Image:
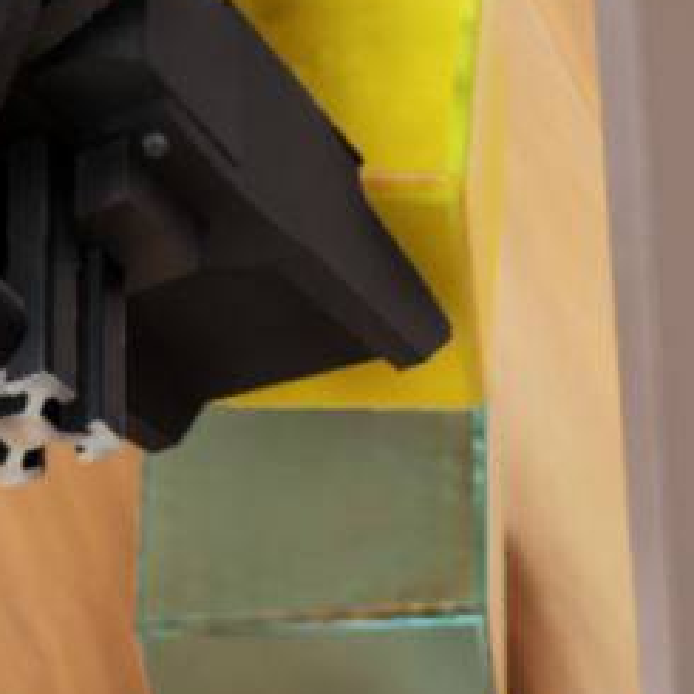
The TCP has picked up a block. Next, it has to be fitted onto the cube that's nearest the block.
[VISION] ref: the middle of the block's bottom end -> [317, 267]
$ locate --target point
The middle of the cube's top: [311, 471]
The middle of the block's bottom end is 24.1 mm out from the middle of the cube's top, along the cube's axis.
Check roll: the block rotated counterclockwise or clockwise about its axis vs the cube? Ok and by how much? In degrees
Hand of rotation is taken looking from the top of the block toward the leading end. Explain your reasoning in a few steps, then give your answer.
Across its leading end, its midline runs from [138, 265] to [498, 270]
Matched to the cube, that would run from [137, 276] to [498, 259]
So it's rolled about 4° clockwise
Answer: 4° clockwise
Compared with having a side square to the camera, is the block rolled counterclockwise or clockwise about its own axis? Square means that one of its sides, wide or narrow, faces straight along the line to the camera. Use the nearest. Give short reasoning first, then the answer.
Across its leading end, its midline runs from [138, 265] to [498, 270]
Square to the camera, that would run from [138, 293] to [497, 242]
So it's rolled about 11° clockwise
Answer: Clockwise
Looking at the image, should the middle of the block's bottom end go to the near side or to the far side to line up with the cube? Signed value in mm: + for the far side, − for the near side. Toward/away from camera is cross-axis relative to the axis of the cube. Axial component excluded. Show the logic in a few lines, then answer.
Leading end at [317, 267], cube at [311, 471]
Gap along the axis ≈ 24.1 mm
Pushed straight on, it lands at [342, 441]
Its miss has a component of 25.1 px to the far side
Scale that way ≈ 9.75 px/mm
Offset = 25.1 / 9.75 = 2.6 mm
Answer: -2.6
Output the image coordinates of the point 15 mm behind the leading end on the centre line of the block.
[300, 152]
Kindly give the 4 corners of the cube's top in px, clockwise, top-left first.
[141, 333], [486, 317], [490, 616], [130, 630]
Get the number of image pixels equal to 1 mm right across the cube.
12.0
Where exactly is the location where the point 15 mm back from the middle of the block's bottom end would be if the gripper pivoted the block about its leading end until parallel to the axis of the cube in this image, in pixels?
[301, 151]
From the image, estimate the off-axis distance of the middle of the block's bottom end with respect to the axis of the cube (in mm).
3.9
